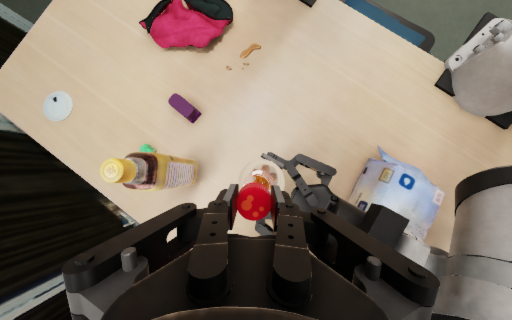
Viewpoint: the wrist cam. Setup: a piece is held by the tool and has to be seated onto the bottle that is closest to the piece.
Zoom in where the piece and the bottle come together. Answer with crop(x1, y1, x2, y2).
crop(210, 150, 310, 250)
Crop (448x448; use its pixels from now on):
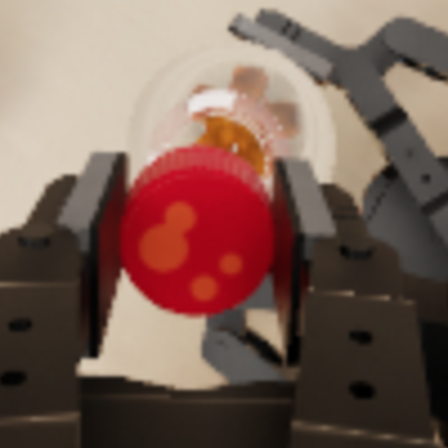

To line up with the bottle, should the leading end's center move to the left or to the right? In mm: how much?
right, 3 mm

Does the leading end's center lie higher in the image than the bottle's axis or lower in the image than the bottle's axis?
lower

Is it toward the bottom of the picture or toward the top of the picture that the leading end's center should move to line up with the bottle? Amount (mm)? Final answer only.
up, 9 mm

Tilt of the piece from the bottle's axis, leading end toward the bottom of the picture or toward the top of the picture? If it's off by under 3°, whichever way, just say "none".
up

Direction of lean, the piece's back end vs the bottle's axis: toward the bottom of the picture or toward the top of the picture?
down

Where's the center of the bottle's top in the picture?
[215, 167]

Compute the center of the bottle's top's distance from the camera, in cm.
17.3 cm

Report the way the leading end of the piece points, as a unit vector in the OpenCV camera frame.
[-0.01, -0.14, 0.99]

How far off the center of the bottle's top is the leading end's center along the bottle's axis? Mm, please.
Unclear when looking along the axis: about 5 to 23 mm. A look from the side would help.

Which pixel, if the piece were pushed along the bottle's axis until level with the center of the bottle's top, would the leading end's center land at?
[200, 209]
